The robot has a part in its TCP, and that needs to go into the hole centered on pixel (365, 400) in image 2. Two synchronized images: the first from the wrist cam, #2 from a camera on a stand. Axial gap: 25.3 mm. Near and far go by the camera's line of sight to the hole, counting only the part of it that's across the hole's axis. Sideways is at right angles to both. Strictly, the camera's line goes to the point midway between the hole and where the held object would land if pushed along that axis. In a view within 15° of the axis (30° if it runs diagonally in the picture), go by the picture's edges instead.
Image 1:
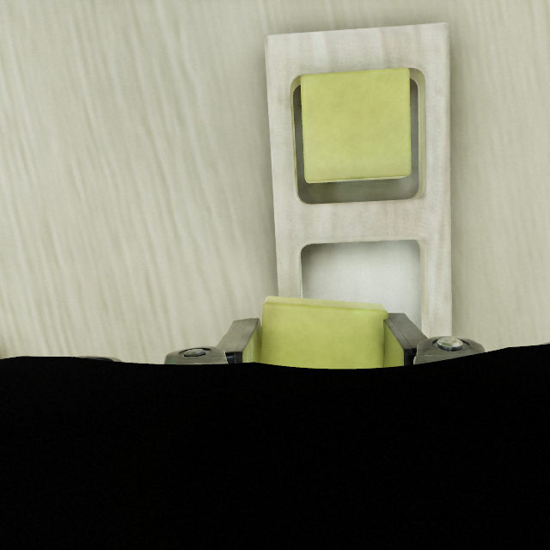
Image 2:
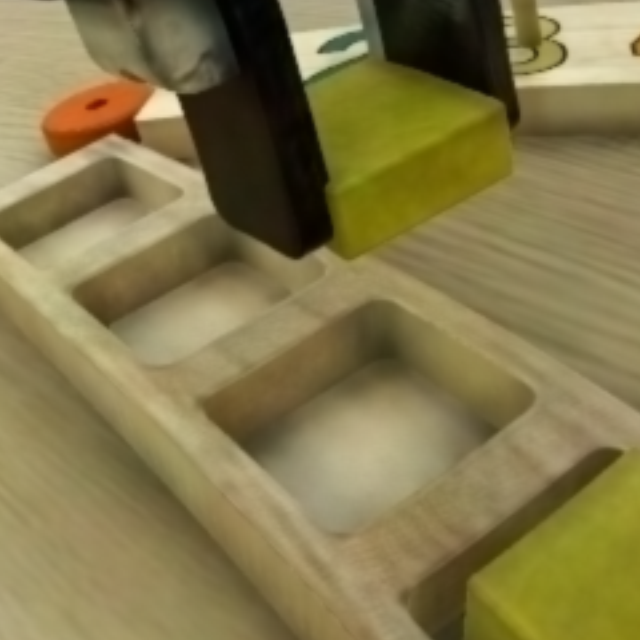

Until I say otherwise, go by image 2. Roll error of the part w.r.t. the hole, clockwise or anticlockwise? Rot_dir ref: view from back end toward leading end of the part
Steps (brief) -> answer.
Across its leading end, its midline runs from (286, 225) to (449, 142)
Matched to the hole, that would run from (293, 228) to (442, 139)
So it's rolled about 6° clockwise
Final answer: clockwise
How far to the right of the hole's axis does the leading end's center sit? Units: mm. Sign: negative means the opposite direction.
5.9
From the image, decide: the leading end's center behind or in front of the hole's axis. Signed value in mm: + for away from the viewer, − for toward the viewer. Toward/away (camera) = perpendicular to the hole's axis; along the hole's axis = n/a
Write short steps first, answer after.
Leading end at (372, 182), hole at (365, 400)
Gap along the axis ≈ 25.3 mm
Pushed straight in, it lands at (394, 330)
Its miss has a component of 65.2 px away from the viewer
Scale that way ≈ 4.07 px/mm
Offset = 65.2 / 4.07 = 16.0 mm
Final answer: 16.0
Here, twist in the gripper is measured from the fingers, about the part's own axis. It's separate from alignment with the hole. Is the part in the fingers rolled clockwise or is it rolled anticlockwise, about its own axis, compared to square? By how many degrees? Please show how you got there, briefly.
Across its leading end, its midline runs from (286, 225) to (449, 142)
Square in the fingers, that would run from (294, 229) to (441, 139)
So it's rolled about 7° clockwise
Final answer: 7 degrees clockwise
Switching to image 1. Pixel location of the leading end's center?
(320, 355)
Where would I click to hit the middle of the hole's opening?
(364, 302)
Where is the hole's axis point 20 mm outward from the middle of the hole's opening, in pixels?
(370, 316)
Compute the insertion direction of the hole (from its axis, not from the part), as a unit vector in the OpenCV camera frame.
[0.08, -0.13, 0.99]
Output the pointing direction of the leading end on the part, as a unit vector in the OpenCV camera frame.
[0.06, -0.14, 0.99]
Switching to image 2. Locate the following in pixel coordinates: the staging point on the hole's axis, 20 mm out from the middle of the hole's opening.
(348, 279)
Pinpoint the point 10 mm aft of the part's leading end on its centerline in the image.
(358, 117)
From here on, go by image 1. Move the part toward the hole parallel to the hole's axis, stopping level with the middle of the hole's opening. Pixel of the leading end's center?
(319, 333)
